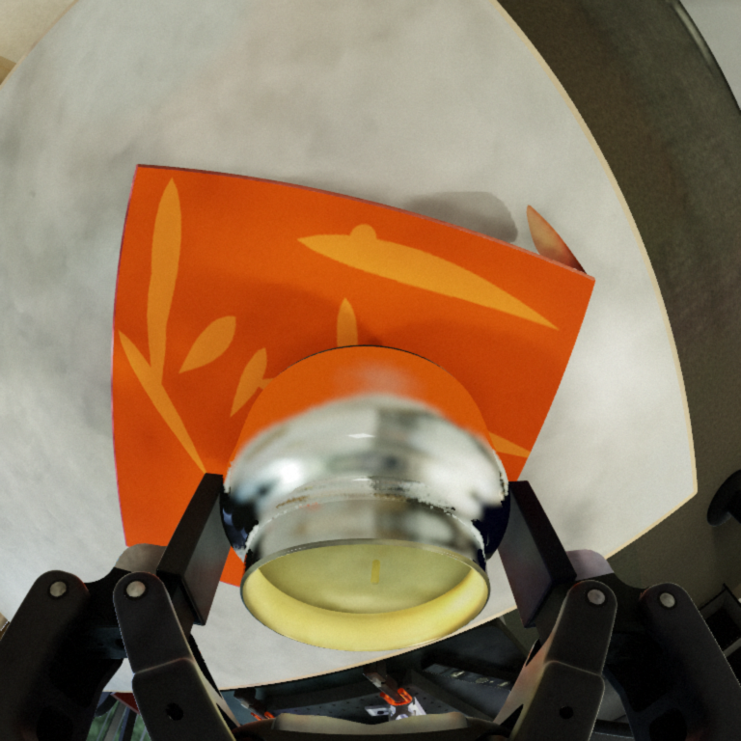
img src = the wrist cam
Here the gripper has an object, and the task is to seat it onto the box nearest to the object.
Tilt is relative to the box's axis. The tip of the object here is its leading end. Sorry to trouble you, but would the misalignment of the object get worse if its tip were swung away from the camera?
No
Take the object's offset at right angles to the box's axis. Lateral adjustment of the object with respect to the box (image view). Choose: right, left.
Right
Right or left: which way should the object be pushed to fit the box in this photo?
It should be pushed to the right.
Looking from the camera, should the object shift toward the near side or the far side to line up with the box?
Far side
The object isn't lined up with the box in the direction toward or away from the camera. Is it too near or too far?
Too near
